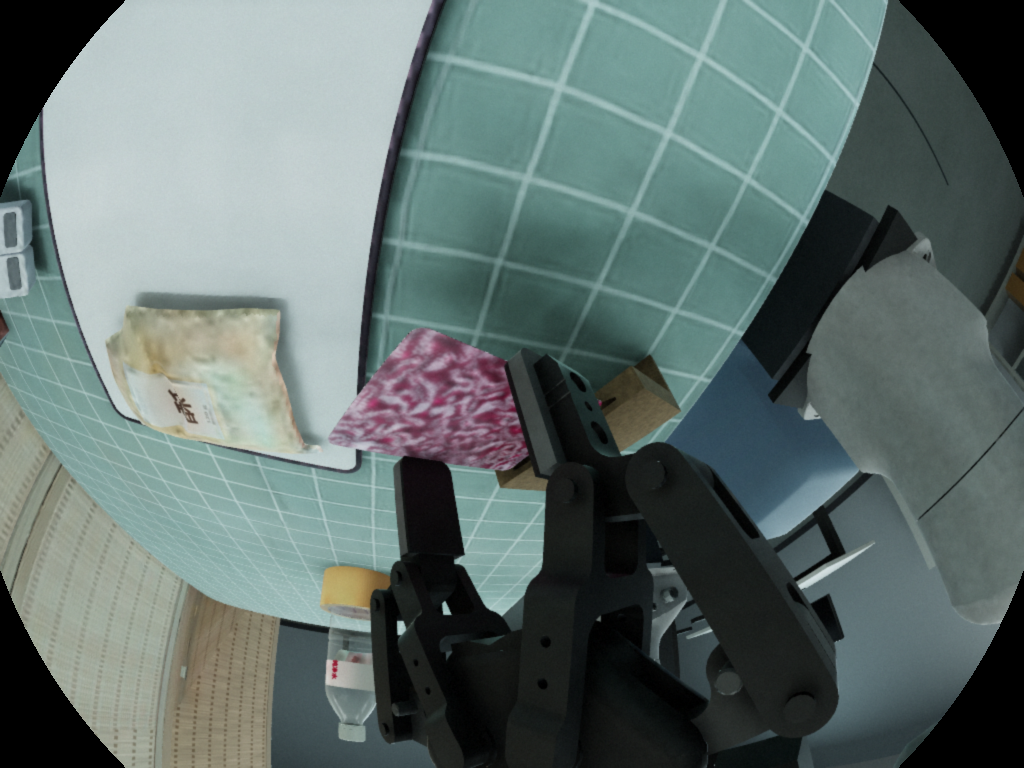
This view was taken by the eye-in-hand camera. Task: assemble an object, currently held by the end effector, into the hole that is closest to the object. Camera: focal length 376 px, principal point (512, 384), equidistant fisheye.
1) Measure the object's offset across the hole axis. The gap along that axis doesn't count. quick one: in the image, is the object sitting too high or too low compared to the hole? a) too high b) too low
b
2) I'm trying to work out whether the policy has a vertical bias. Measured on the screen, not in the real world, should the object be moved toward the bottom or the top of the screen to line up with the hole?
Top
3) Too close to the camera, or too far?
Too close.
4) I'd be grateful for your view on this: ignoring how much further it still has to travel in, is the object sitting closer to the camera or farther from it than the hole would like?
closer
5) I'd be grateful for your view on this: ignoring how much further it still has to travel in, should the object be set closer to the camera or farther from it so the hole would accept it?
farther
